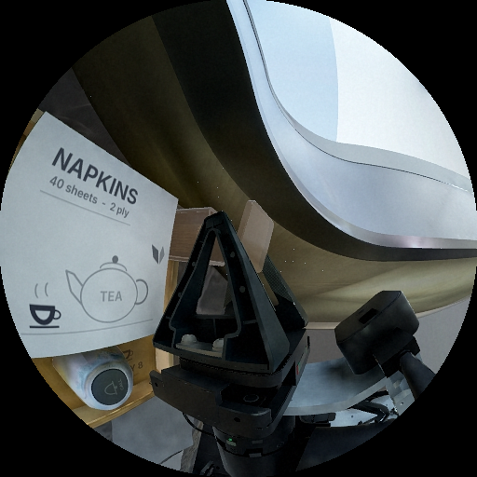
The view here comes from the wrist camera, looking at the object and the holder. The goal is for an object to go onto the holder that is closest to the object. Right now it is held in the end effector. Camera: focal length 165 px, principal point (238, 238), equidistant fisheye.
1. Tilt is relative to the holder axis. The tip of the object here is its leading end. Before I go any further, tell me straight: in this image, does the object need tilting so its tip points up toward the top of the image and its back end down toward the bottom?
No
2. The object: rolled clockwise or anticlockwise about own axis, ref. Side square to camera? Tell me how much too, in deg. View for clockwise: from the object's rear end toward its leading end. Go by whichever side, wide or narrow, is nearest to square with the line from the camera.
11 degrees clockwise
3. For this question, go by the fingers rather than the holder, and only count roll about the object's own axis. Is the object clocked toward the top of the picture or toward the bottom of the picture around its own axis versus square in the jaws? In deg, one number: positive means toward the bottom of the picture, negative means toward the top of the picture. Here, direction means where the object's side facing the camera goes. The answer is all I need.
-1
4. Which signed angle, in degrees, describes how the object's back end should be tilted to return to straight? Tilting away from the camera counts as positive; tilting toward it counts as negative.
+15°
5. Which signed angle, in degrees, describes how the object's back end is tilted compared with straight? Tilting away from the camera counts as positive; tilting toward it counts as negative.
-15°
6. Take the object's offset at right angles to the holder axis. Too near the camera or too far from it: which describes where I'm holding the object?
Too near the camera.
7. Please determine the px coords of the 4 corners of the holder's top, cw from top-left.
(209, 204), (229, 222), (225, 266), (201, 263)
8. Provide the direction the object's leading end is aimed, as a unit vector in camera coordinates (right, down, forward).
[-0.83, -0.16, 0.53]
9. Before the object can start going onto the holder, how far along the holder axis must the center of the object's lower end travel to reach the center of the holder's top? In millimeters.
29.4 mm
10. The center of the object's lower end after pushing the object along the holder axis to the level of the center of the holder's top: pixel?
(211, 238)
